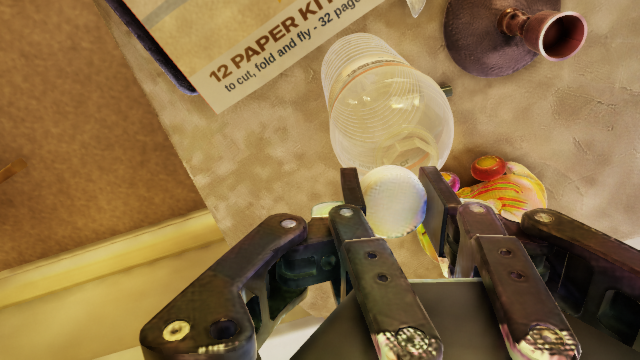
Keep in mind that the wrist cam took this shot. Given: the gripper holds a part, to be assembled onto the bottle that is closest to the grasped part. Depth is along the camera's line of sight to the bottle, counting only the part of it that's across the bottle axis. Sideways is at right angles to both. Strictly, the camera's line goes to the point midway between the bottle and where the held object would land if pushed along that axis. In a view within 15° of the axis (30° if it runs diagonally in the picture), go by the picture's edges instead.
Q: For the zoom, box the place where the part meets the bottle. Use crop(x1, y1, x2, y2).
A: crop(270, 90, 470, 290)
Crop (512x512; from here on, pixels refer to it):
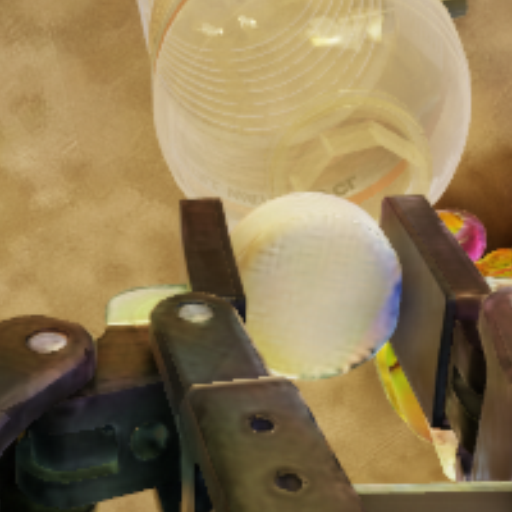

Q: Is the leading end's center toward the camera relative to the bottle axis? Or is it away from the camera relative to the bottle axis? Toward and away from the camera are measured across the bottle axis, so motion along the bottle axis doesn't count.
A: Away

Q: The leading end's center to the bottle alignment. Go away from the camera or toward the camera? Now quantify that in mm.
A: 2 mm toward

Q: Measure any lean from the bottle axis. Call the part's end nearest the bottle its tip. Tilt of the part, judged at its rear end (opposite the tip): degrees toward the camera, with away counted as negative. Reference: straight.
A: 8°

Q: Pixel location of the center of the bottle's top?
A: (364, 201)

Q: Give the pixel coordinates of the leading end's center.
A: (303, 275)

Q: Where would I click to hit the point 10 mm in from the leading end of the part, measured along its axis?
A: (314, 300)

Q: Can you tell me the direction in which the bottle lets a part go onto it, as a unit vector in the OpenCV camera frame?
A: [-0.05, -0.47, 0.88]

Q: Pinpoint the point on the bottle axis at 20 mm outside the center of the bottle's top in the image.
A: (396, 259)

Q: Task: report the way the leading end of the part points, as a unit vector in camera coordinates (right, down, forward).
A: [-0.02, -0.34, 0.94]

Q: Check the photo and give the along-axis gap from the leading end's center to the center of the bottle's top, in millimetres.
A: 11

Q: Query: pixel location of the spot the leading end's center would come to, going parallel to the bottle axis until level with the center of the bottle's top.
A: (291, 243)
